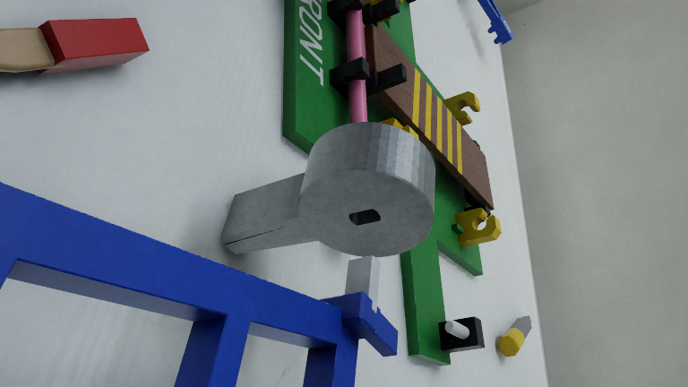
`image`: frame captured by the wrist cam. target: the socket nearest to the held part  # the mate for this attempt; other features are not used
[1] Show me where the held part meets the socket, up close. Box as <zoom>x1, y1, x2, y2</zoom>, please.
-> <zoom>250, 140, 490, 380</zoom>
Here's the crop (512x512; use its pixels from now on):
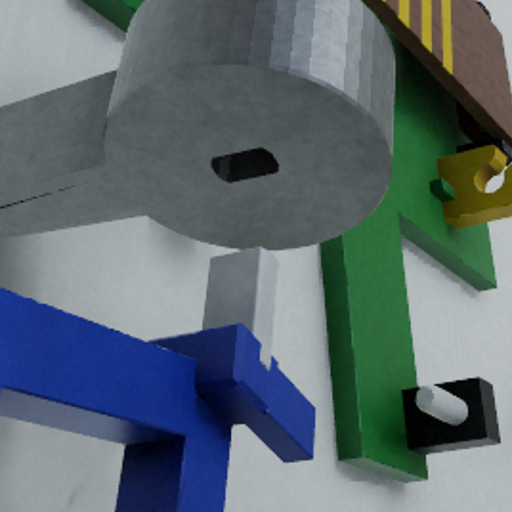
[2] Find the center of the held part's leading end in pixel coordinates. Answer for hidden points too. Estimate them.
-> (244, 261)
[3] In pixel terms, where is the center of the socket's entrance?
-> (244, 165)
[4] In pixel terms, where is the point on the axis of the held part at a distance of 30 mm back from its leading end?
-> (226, 444)
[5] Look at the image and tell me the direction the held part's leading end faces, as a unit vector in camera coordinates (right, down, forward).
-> [0.11, -0.76, 0.64]
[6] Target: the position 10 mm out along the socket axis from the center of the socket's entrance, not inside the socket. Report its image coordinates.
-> (238, 213)
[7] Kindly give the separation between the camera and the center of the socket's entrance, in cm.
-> 20.3 cm
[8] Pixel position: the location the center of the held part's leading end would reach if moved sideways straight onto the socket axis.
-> (230, 265)
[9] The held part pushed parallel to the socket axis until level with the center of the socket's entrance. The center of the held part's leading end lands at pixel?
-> (257, 161)
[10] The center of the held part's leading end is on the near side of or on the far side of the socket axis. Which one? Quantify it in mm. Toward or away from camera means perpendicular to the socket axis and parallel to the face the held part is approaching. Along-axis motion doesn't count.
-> Near side, 1.5 mm
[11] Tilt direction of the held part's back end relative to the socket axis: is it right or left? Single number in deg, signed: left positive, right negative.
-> -1
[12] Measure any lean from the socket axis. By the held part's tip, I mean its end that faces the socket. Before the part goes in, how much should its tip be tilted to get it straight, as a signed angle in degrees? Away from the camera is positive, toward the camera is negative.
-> +2°
